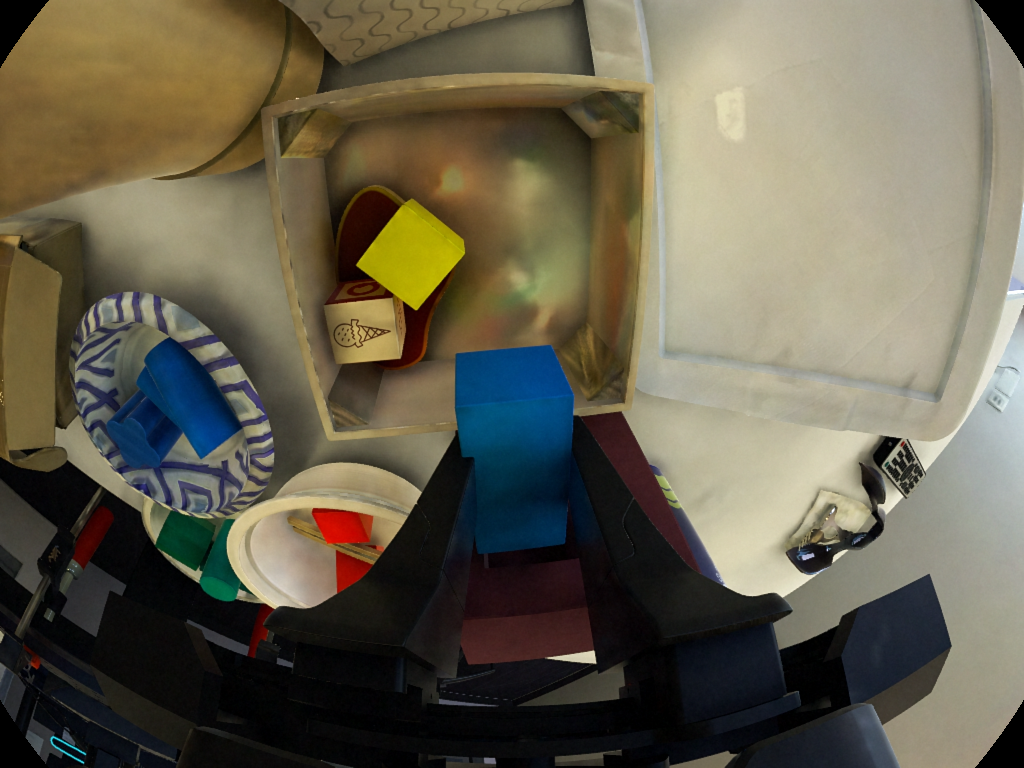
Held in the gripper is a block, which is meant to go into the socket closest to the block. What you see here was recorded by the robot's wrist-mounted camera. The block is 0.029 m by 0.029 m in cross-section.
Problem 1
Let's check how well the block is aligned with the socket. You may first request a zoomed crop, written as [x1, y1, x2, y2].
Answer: [360, 330, 730, 700]
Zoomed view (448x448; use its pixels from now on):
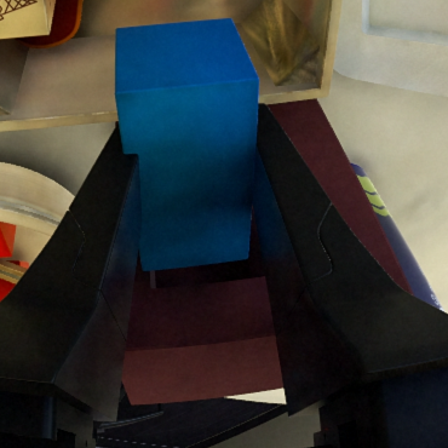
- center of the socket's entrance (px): [203, 238]
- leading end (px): [189, 227]
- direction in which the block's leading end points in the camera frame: [0.04, 0.86, 0.51]
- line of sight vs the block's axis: 41°
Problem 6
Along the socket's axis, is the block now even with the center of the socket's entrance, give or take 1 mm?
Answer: no
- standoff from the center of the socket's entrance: 8.2 mm
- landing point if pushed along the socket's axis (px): [190, 244]
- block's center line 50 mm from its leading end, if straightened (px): [181, 83]
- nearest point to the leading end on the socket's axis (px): [203, 220]
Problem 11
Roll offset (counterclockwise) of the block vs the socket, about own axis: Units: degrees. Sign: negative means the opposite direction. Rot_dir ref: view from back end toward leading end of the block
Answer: 1
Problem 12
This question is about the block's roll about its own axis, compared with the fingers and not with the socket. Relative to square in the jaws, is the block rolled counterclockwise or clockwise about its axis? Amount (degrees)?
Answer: counterclockwise, 6°
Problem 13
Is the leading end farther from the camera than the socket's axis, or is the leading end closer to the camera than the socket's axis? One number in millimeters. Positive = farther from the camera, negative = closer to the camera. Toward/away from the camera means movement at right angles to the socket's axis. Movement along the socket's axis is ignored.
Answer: -2.3
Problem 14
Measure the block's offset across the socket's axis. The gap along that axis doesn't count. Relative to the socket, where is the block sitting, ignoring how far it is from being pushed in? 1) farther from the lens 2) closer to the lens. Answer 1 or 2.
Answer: 2
